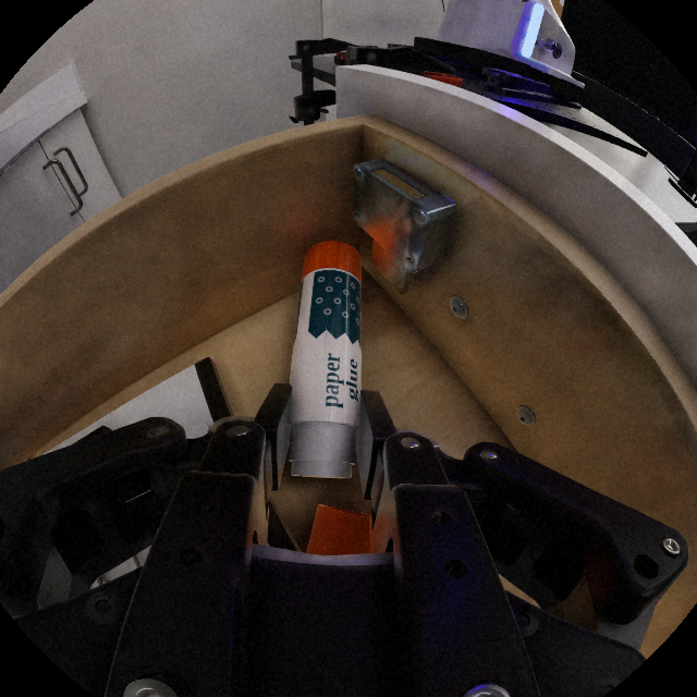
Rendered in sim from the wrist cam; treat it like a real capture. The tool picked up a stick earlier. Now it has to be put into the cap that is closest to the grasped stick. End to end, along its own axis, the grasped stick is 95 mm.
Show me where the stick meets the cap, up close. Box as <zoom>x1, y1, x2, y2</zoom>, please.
<zoom>190, 260, 510, 580</zoom>
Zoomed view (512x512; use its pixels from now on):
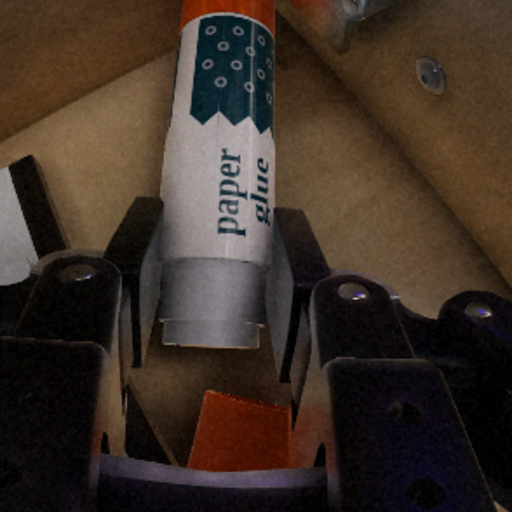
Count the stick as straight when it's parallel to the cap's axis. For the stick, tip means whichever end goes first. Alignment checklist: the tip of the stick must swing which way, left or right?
left
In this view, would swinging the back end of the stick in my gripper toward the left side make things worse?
Yes
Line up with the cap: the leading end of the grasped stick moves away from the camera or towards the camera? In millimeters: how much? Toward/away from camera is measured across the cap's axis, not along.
Unclear from this view: probably between 2.0 mm towards and 18.0 mm away. A closer look or another angle would help.
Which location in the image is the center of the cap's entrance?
(268, 405)
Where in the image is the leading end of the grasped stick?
(210, 346)
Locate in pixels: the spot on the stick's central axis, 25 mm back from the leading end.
(215, 236)
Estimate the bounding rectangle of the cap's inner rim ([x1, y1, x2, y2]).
[213, 392, 322, 416]
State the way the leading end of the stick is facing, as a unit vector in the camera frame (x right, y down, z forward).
[-0.02, 0.90, -0.44]
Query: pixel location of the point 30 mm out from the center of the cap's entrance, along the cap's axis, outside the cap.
(298, 277)
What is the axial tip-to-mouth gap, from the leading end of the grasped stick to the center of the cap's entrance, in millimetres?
9.7
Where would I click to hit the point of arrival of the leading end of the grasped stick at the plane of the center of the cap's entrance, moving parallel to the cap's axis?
(199, 388)
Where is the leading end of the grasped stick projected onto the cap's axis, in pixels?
(278, 363)
